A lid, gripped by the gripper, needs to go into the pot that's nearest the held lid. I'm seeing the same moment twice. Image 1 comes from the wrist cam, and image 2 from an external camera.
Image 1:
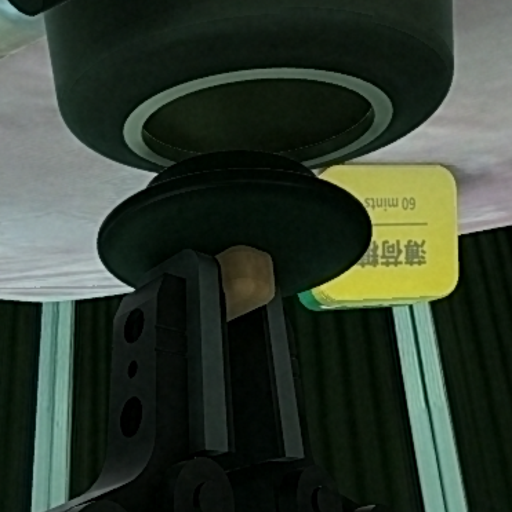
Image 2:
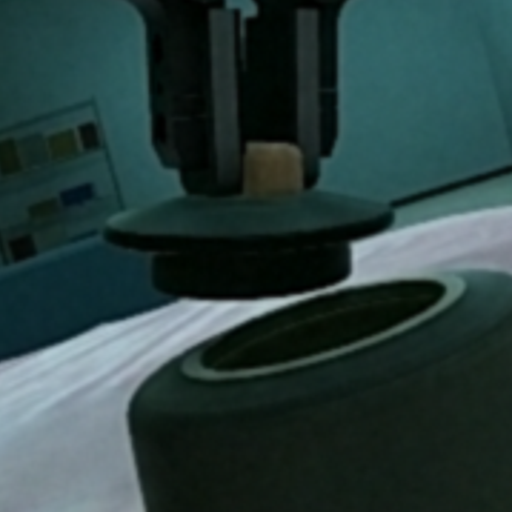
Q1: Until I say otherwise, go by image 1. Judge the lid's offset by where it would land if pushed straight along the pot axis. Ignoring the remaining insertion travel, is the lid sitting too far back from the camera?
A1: Yes.
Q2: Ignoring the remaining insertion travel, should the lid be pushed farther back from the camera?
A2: No.
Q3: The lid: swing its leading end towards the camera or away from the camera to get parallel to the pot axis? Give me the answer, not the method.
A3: Towards
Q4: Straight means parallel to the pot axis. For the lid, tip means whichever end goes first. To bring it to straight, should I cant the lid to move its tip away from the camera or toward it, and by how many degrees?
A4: Tip toward the camera, 15°
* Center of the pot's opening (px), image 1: (258, 132)
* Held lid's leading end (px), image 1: (232, 201)
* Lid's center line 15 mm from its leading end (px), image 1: (236, 260)
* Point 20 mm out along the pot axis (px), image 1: (266, 221)
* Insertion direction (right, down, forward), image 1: [-0.07, -0.92, 0.39]
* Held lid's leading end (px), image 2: (251, 275)
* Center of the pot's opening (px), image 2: (321, 320)
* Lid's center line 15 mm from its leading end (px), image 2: (247, 203)
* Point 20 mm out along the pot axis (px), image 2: (292, 222)
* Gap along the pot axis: 11.0 mm
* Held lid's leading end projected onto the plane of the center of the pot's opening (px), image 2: (266, 325)
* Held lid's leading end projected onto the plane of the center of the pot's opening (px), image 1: (229, 156)
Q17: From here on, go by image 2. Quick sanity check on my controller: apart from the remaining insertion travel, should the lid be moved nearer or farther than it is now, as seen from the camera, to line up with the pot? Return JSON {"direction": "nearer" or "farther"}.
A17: {"direction": "nearer"}
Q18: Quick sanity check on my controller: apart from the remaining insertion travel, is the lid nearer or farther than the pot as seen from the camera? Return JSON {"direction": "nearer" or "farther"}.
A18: {"direction": "farther"}
